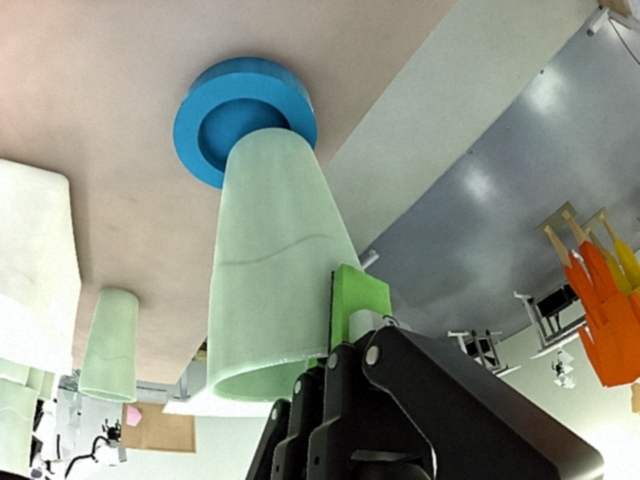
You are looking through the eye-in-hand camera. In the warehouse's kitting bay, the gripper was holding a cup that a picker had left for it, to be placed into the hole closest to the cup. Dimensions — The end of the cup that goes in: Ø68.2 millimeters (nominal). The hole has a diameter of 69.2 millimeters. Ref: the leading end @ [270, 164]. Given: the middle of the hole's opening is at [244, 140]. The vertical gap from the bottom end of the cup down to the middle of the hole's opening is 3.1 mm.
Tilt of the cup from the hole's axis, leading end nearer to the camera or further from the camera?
further
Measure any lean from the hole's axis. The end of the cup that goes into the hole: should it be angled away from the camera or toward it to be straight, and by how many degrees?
Toward the camera, 2°
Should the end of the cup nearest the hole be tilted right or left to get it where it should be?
right
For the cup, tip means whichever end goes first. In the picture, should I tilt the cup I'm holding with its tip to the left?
No
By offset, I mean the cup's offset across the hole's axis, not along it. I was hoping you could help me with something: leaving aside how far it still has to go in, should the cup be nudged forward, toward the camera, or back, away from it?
forward
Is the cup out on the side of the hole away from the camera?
Yes
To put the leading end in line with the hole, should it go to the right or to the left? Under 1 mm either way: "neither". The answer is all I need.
left
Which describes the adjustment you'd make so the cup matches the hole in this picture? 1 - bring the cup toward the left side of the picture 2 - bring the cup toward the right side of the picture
1
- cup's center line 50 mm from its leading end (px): [276, 210]
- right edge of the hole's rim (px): [291, 140]
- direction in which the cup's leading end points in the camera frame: [-0.19, -0.77, 0.61]
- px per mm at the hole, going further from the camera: 1.1
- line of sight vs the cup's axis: 37°
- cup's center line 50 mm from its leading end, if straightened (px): [273, 211]
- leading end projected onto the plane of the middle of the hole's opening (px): [270, 161]
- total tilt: 3°
